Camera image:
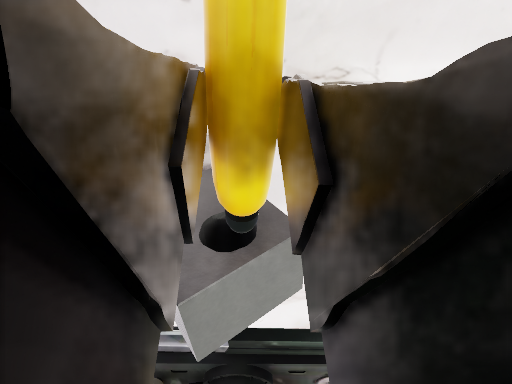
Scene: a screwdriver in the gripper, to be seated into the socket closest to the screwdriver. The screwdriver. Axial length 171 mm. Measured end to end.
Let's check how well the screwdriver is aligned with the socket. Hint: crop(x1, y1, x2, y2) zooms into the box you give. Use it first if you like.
crop(90, 50, 390, 350)
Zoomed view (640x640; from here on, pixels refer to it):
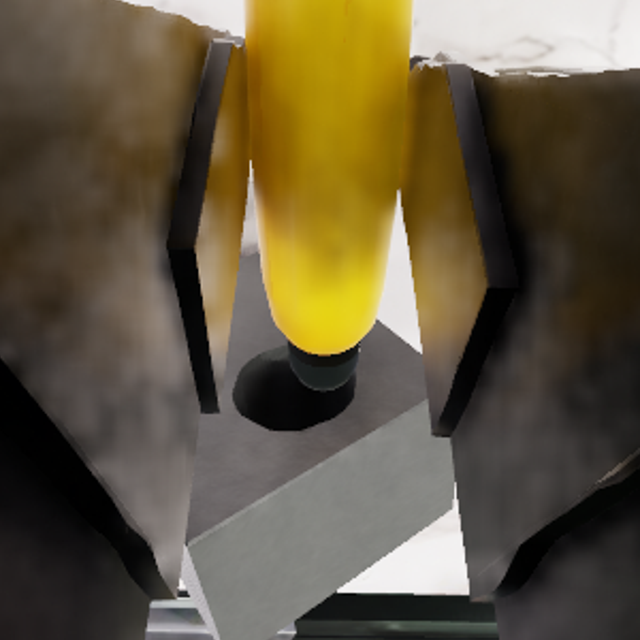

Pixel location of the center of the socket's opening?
(295, 383)

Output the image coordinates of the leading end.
(323, 372)

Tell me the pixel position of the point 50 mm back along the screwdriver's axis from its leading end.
(328, 124)

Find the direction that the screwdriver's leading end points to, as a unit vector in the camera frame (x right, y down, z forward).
[-0.04, 0.71, 0.71]

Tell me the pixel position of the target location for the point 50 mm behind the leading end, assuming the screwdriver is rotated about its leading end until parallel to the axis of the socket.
(291, 101)

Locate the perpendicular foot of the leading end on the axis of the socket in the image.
(291, 361)

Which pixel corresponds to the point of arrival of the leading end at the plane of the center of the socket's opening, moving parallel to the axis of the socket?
(326, 395)

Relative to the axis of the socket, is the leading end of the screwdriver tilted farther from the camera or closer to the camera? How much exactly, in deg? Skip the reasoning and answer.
Farther, 8°

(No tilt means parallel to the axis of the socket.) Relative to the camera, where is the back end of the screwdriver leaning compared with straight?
Toward the camera

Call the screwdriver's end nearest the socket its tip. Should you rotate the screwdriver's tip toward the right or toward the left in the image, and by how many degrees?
Toward the right, 5°

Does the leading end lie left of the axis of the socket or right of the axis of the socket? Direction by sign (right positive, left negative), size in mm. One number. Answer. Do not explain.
5.5

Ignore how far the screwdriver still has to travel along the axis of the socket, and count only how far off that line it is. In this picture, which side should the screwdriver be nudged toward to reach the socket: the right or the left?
It should be nudged toward the left.

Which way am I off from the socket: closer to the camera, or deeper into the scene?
Closer to the camera.

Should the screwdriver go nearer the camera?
No

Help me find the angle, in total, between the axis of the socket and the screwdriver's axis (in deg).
10°
